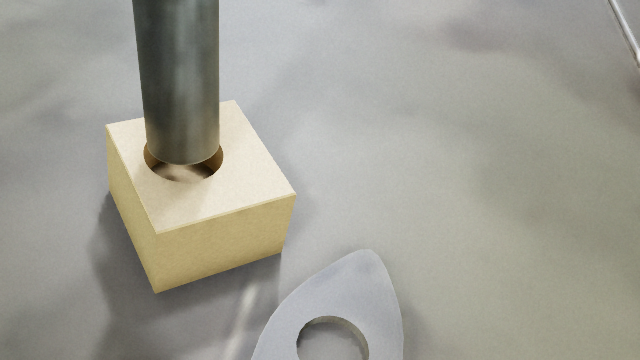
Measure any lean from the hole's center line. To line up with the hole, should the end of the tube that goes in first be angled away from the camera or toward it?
away

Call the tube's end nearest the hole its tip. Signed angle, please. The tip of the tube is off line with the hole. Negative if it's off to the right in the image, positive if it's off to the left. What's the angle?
-5°

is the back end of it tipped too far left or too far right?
left
